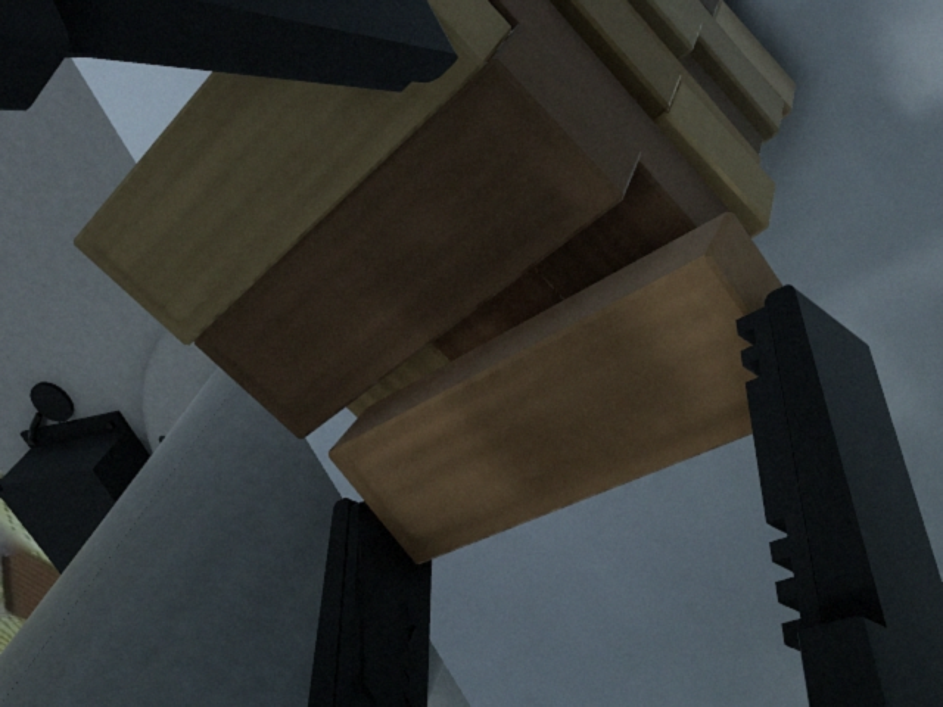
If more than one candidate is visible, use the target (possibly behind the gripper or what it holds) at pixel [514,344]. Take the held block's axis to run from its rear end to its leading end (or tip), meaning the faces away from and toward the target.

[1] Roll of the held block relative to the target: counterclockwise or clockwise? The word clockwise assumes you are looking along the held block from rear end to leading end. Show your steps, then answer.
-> Across its leading end, its midline runs from [524, 320] to [616, 444]
Matched to the target, that would run from [519, 323] to [621, 441]
So it's rolled about 5° clockwise
Final answer: Clockwise
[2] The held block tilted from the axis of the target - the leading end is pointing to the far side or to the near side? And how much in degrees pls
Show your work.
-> If it were straight, the held block would be seen about 39° from end-on
It's seen about 38° from end-on
Its rear end leans 39 - 38 = 1° to the near side, so its leading end points to the far side
Final answer: Far side, 1°
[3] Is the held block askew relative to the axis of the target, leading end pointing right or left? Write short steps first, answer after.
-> Leading end at [570, 383]
10 mm back along its center line: [546, 423]
If it were straight, that would be at [553, 427]
The difference has a component of 8.6 px left
At about 7.7 px/mm, that's 8.6 / 7.7 = 1.1 mm
Its rear end leans asin(1.1 / 10) = 6° that way, so its leading end points right
Final answer: Right
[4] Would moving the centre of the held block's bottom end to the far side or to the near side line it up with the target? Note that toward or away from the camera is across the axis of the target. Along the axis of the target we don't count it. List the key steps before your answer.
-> Leading end at [570, 383], target at [514, 344]
Gap along the axis ≈ 7.4 mm
Pushed straight on, it lands at [582, 353]
Its miss has a component of 18.6 px to the near side
Scale that way ≈ 5.52 px/mm
Offset = 18.6 / 5.52 = 3.4 mm
Final answer: Far side
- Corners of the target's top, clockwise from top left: [411, 328], [515, 250], [622, 362], [513, 429]
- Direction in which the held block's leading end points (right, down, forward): [0.39, -0.50, 0.77]
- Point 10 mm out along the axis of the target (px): [495, 384]
